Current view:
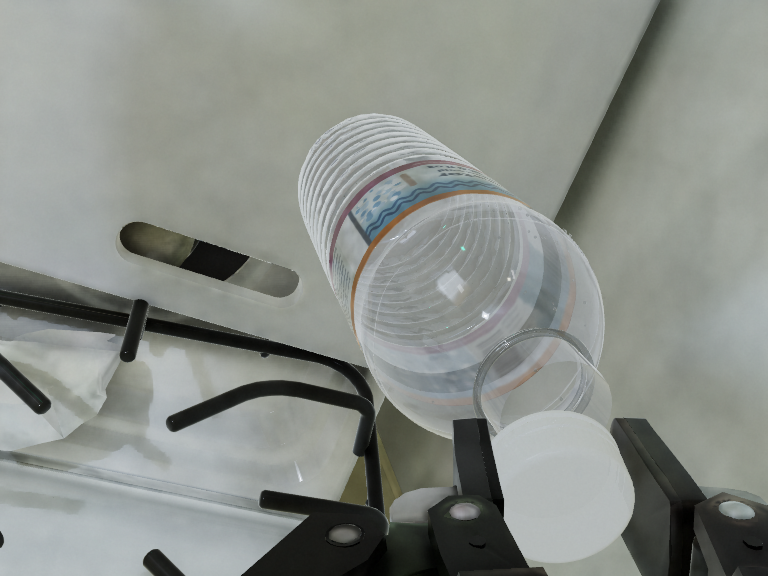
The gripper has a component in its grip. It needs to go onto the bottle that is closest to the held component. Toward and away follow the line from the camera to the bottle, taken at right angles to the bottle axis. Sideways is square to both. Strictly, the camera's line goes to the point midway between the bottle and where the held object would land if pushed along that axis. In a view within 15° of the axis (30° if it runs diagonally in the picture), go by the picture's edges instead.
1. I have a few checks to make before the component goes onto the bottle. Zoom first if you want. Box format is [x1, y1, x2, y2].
[330, 246, 660, 576]
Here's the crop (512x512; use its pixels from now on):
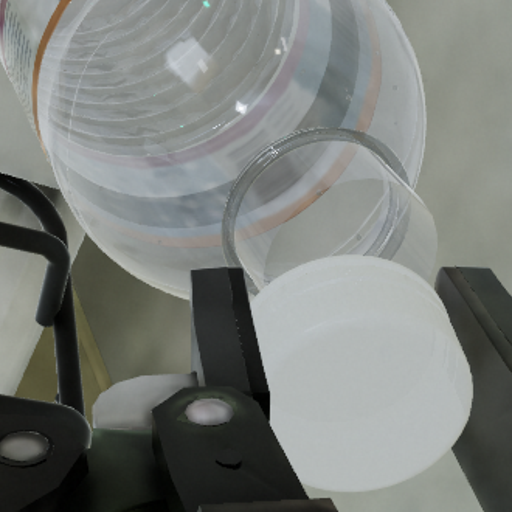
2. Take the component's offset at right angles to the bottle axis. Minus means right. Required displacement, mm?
-8.2 mm
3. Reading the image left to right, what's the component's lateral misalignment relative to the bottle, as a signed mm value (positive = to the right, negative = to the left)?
-8.2 mm
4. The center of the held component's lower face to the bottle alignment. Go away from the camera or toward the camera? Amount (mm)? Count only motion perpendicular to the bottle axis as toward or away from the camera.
toward, 6.3 mm
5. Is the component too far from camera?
Yes
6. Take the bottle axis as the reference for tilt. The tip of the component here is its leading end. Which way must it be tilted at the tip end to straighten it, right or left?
left
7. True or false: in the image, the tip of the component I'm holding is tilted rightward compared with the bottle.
True
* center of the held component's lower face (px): (340, 347)
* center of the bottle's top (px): (320, 221)
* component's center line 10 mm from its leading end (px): (358, 397)
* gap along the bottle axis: 15.5 mm
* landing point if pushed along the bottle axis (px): (296, 285)
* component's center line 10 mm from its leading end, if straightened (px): (373, 393)
